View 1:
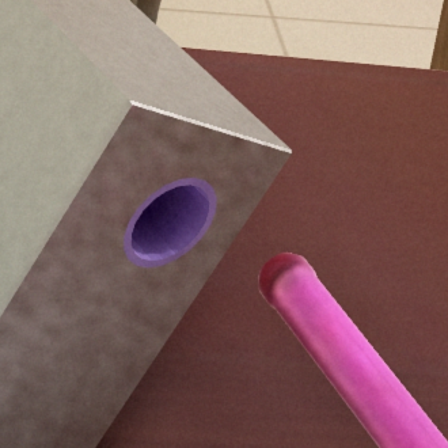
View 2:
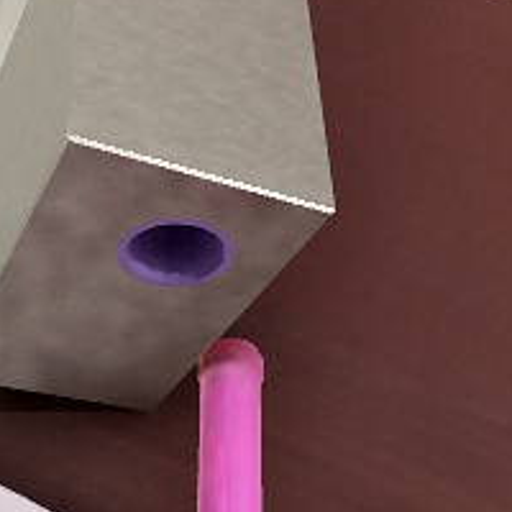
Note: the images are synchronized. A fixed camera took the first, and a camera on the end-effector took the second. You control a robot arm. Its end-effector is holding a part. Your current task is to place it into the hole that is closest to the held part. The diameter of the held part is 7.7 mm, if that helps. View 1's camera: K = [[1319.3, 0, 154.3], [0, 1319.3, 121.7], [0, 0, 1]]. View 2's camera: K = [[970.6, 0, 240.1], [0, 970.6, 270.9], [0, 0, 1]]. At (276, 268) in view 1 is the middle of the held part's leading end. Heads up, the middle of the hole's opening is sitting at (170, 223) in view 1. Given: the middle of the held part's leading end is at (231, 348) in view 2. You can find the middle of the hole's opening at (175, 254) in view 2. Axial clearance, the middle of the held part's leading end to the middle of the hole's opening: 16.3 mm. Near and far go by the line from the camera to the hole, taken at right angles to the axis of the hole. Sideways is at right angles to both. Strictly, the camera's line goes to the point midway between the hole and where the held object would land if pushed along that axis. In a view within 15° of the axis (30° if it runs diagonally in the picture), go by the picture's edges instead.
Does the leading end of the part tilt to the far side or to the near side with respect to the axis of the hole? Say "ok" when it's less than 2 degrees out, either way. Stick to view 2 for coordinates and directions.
Near side
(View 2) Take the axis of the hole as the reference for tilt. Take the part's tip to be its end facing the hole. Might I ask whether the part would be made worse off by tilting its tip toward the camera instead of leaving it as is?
Yes
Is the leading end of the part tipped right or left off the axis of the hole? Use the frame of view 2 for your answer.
Right
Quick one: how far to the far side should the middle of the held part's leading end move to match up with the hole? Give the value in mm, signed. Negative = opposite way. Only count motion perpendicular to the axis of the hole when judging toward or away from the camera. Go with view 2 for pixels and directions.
+2.5
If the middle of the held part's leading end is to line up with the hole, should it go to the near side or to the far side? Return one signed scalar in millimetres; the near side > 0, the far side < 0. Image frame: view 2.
-2.5
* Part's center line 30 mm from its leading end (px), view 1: (404, 432)
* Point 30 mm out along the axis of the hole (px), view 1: (294, 358)
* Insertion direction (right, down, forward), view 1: [-0.53, -0.54, 0.65]
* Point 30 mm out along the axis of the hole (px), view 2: (178, 463)
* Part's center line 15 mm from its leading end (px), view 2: (230, 467)
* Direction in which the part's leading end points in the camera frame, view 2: [0.00, -0.87, 0.49]
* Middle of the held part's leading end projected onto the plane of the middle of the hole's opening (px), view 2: (225, 241)
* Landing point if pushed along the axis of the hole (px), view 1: (211, 200)
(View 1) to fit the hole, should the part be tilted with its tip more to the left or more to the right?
left
